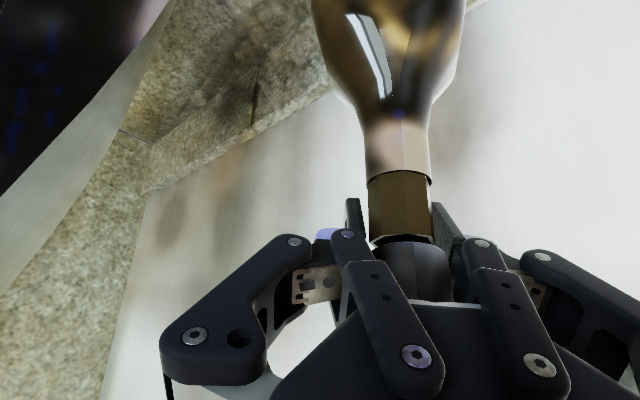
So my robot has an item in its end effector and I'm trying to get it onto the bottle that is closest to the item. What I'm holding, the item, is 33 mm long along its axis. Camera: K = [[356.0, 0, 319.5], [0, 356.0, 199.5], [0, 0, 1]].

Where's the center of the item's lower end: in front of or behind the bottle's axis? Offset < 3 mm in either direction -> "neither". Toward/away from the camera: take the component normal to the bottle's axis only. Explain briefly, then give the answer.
Leading end at [405, 257], bottle at [402, 243]
Gap along the axis ≈ 5.5 mm
Pushed straight on, it lands at [404, 243]
Its miss has a component of 0.3 px away from the viewer
Scale that way ≈ 0.73 px/mm
Offset = 0.3 / 0.73 = 0.4 mm
So: neither
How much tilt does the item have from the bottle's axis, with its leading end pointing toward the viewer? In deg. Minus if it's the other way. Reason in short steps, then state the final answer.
If it were straight, the item would be seen about 76° from end-on
It's seen about 67° from end-on
Its rear end leans 76 - 67 = 9° toward the viewer, so its leading end points away from the viewer
So: -9
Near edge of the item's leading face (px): [404, 239]
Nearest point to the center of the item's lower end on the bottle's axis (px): [403, 257]
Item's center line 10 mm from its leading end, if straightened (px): [407, 283]
